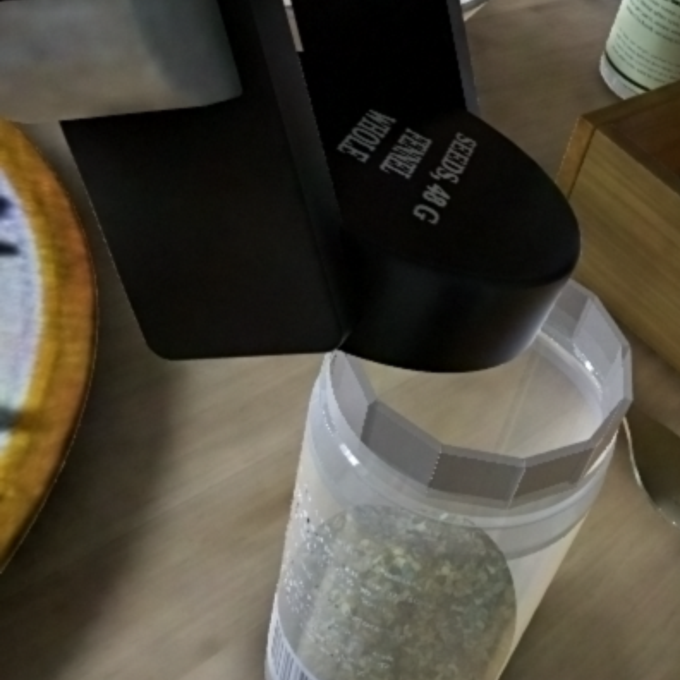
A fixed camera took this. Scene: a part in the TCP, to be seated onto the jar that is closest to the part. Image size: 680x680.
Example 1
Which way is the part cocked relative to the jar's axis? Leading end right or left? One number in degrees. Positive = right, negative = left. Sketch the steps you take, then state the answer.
Leading end at (373, 244)
10 mm back along its center line: (403, 181)
If it were straight, that would be at (386, 184)
The difference has a component of 15.4 px right
At about 8.56 px/mm, that's 15.4 / 8.56 = 1.8 mm
Its upper end leans asin(1.8 / 10) = 10° that way, so its leading end points left
Answer: -10
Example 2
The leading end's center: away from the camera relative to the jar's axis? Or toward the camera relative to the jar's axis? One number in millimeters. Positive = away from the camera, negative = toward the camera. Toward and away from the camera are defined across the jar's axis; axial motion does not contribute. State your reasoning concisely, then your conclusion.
Leading end at (373, 244), jar at (494, 343)
Gap along the axis ≈ 11.2 mm
Pushed straight on, it lands at (360, 304)
Its miss has a component of 2.3 px away from the camera
Scale that way ≈ 5.23 px/mm
Offset = 2.3 / 5.23 = 0.4 mm
Answer: 0.4
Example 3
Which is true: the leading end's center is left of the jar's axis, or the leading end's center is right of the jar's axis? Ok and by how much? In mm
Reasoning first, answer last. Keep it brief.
Leading end at (373, 244), jar at (494, 343)
Gap along the axis ≈ 11.2 mm
Pushed straight on, it lands at (360, 304)
Its miss has a component of 140.1 px left
Scale that way ≈ 7.5 px/mm
Offset = 140.1 / 7.5 = 18.7 mm
Answer: left, 18.7 mm
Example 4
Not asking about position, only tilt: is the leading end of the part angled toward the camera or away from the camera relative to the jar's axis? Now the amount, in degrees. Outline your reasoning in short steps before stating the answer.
If it were straight, the part would be seen about 48° from end-on
It's seen about 59° from end-on
Its upper end leans 59 - 48 = 11° away from the camera, so its leading end points toward the camera
Answer: toward, 11 deg
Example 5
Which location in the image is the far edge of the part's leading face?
(400, 167)
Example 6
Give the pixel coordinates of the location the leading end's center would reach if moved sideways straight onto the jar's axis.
(515, 287)
